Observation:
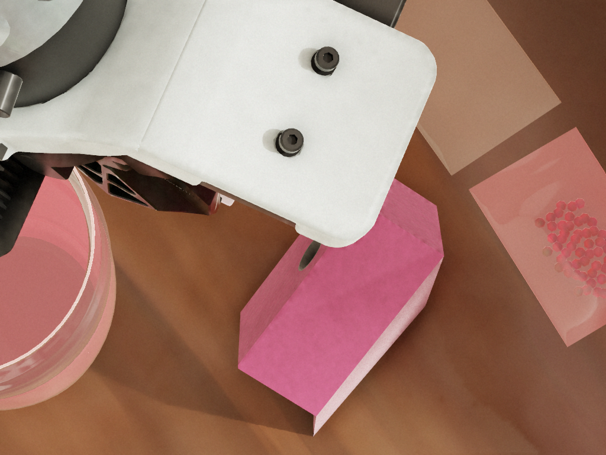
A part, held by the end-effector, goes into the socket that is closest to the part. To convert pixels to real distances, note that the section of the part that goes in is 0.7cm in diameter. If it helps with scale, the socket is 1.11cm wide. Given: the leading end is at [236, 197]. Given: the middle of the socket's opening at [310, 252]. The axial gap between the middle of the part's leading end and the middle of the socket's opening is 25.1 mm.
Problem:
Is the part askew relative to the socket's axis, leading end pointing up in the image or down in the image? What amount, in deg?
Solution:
Up, 3°

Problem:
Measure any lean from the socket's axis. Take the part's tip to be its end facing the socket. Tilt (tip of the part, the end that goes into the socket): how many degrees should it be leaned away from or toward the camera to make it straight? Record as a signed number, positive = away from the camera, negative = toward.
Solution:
14°

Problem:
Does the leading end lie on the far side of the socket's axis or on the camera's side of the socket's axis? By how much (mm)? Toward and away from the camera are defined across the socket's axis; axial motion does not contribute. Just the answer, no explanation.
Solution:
Far side, 4.7 mm

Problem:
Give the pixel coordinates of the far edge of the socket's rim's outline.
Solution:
[306, 249]

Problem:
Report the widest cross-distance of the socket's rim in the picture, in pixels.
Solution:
40 px

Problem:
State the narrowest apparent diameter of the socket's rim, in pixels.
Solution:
10 px

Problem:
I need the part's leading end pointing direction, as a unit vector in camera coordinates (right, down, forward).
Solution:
[0.87, 0.49, -0.01]

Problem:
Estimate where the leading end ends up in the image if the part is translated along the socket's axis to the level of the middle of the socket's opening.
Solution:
[310, 244]

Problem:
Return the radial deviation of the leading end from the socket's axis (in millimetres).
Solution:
5.0 mm
